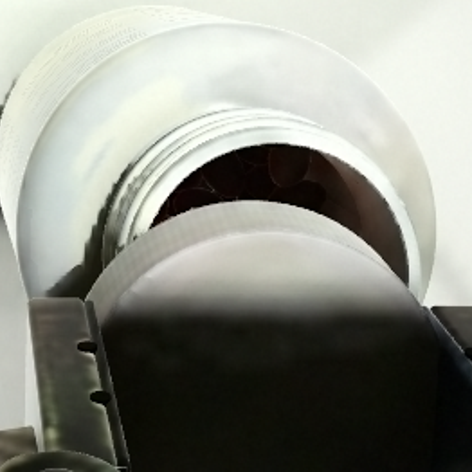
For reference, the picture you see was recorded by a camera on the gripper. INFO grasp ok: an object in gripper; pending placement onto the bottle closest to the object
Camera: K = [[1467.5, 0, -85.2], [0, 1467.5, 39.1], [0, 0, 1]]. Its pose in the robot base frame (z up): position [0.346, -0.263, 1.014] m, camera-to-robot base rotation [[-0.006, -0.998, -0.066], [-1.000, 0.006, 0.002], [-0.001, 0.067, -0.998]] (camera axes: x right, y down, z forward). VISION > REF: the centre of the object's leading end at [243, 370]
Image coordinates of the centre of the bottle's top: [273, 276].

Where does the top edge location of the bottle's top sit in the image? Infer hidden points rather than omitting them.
[276, 127]

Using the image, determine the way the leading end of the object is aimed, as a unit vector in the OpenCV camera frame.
[0.01, -0.16, 0.99]

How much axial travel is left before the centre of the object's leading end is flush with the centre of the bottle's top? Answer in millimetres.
3.9 mm

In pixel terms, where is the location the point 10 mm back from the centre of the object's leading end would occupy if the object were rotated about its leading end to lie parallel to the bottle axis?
[264, 397]

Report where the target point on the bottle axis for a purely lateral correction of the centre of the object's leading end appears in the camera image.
[282, 284]

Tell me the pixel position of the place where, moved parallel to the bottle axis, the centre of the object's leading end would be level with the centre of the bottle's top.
[236, 360]

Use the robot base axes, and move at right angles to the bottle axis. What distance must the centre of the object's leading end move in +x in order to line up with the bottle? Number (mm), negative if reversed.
9.9

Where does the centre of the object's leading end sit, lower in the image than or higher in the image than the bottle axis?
lower

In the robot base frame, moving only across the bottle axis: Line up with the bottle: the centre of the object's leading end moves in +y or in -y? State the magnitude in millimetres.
-y, 4.3 mm

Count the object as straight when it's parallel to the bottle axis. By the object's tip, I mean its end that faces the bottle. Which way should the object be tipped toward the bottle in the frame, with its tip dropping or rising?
dropping

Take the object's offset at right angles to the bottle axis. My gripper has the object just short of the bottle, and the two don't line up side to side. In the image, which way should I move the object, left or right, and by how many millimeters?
Right, 4.2 mm

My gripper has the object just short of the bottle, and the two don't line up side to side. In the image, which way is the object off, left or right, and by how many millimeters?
Left, 4.2 mm

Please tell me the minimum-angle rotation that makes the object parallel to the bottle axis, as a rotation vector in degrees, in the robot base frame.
[1, 5, 0]

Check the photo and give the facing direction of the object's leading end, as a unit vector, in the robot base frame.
[0.10, -0.01, -1.00]
